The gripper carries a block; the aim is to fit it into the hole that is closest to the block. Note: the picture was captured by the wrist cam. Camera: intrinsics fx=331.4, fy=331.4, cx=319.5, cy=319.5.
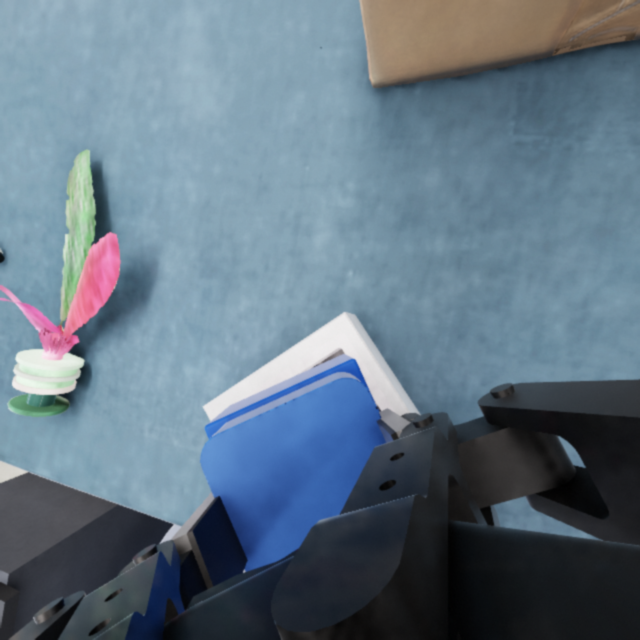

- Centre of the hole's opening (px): [322, 431]
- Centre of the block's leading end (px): [313, 439]
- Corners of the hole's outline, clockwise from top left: [244, 408], [340, 346], [410, 457], [305, 514]
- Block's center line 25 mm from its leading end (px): [313, 456]
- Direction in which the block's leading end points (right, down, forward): [-0.02, 0.06, 1.00]
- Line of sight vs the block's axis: 16.4°
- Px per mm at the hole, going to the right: 1.8
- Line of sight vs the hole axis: 21.5°
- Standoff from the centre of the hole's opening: 14.5 mm
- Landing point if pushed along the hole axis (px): [319, 430]

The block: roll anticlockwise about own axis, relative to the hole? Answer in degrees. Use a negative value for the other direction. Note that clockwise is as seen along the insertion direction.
-8.7

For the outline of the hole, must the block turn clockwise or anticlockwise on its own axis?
Anticlockwise

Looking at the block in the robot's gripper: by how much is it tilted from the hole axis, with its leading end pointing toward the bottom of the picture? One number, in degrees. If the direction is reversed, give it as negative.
+2.1

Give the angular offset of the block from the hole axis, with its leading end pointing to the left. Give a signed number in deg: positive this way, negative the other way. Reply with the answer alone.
+14.8

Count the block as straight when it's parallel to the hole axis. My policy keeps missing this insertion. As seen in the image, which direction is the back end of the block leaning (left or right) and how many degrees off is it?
Right, 14.8 degrees
